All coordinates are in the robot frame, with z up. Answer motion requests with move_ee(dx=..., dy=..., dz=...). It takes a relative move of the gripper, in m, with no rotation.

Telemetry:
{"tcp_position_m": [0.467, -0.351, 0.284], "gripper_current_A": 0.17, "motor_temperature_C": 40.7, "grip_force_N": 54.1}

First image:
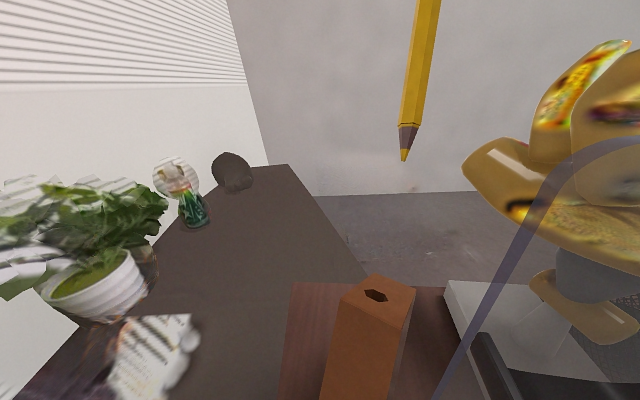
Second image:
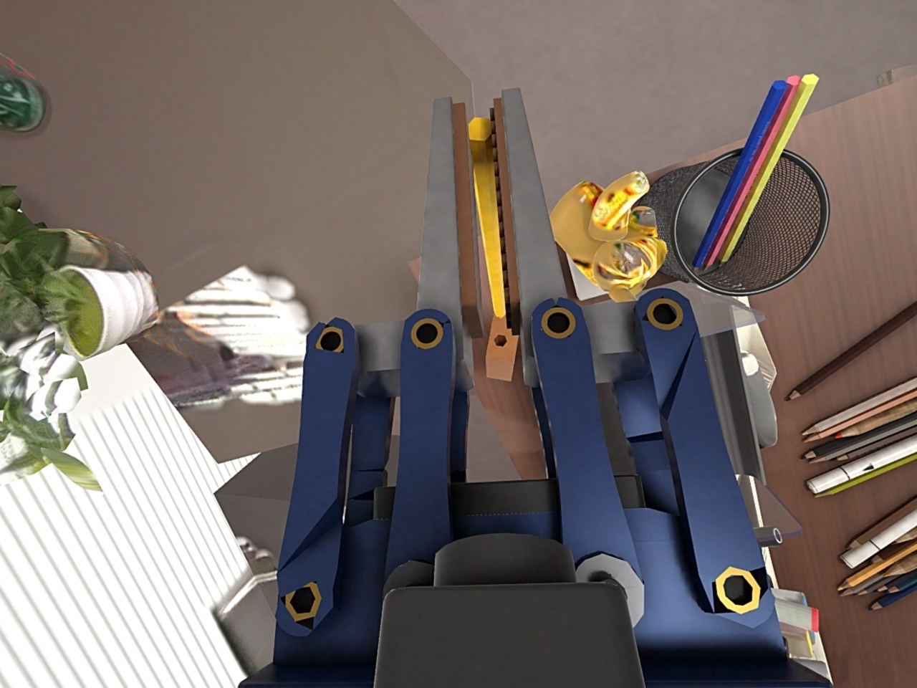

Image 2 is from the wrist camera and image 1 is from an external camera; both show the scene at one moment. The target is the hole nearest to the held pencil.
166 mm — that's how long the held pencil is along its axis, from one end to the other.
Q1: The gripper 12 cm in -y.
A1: move_ee(dx=0.000, dy=-0.120, dz=0.000)
